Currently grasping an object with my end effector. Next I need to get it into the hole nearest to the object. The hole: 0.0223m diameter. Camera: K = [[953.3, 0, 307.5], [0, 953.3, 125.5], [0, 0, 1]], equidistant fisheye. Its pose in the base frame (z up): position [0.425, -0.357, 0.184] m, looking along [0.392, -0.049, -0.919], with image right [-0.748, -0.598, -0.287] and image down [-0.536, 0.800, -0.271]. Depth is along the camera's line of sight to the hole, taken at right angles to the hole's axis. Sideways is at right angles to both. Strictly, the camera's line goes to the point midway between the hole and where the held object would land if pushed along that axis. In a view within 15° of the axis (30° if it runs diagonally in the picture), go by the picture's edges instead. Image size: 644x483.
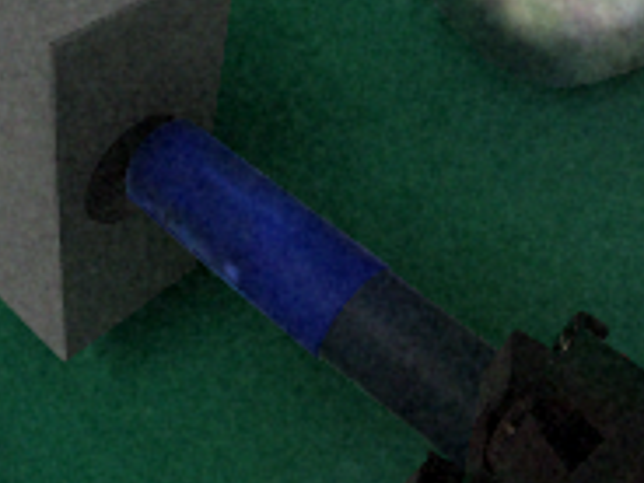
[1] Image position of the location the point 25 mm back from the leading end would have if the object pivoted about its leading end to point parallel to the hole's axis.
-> (269, 247)

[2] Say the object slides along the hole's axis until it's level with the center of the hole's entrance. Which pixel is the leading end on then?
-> (146, 148)

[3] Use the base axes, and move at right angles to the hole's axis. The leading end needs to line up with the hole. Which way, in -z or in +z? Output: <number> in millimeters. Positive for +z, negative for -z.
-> -1.5

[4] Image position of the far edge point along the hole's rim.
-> (160, 189)

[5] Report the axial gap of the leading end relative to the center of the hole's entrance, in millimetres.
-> 2.8 mm

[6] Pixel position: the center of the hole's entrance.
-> (136, 170)

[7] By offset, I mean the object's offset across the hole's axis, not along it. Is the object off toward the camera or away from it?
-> toward

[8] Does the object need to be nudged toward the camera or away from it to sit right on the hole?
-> Away from it

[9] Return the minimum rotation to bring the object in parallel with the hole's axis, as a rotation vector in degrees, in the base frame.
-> [0, 0, 0]

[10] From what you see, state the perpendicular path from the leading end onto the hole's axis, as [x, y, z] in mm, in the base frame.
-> [0.0, 4.1, -1.5]

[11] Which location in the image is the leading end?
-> (158, 157)

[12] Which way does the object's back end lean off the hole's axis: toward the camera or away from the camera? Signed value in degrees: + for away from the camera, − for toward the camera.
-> -0.5

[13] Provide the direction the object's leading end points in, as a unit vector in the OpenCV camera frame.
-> [-0.75, -0.53, 0.40]

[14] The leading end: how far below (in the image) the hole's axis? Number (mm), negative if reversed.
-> -3.9

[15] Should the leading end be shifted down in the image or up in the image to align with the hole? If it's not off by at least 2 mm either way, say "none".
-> Down

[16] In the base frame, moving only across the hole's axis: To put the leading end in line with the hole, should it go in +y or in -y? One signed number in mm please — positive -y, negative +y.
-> -4.1

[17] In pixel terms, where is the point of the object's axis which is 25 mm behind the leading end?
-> (269, 246)

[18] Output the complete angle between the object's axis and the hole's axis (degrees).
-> 0.5°
